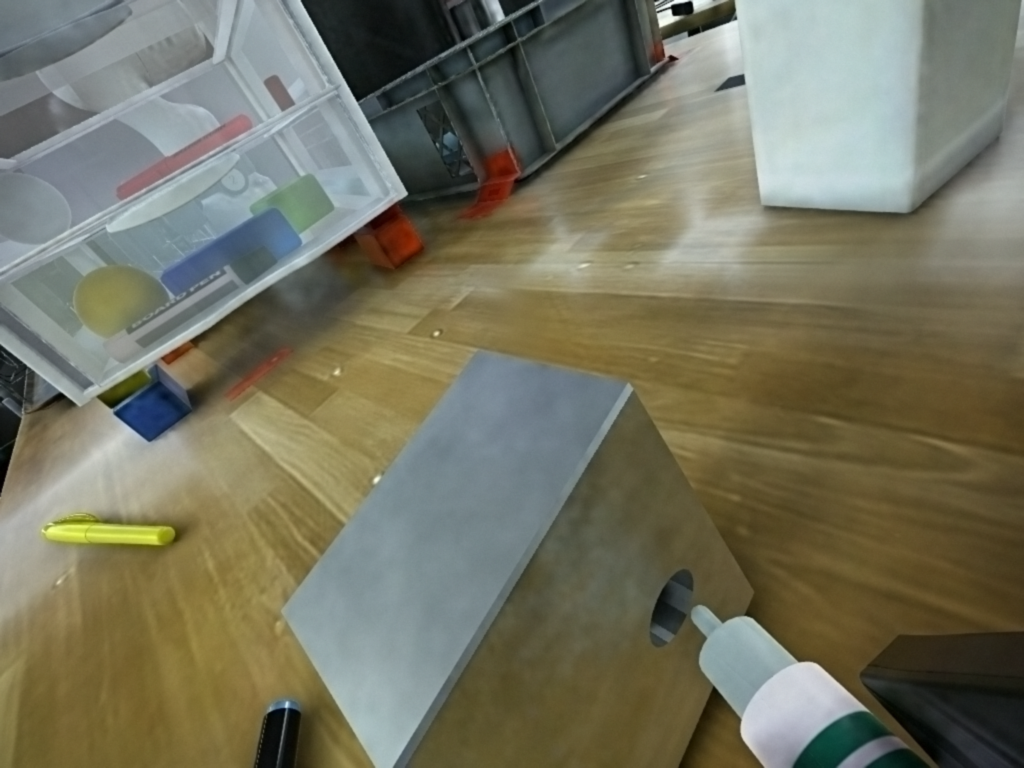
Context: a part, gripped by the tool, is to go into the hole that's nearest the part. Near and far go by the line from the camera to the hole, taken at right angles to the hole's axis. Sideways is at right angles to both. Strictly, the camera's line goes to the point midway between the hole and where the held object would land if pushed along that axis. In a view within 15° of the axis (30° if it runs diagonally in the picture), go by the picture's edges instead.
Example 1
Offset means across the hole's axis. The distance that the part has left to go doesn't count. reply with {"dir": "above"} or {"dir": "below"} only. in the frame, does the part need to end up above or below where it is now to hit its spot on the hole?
{"dir": "below"}

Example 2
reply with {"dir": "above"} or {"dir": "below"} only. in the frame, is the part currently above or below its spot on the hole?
{"dir": "above"}

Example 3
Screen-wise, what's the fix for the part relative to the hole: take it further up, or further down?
Take it further down on the screen.

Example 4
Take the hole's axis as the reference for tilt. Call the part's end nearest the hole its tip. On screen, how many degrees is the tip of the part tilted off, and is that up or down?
17°, up

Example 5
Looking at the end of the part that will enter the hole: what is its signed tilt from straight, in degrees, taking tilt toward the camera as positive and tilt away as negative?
-15°

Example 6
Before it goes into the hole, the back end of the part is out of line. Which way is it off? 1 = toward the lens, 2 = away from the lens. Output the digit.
1

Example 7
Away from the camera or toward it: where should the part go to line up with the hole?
Toward it
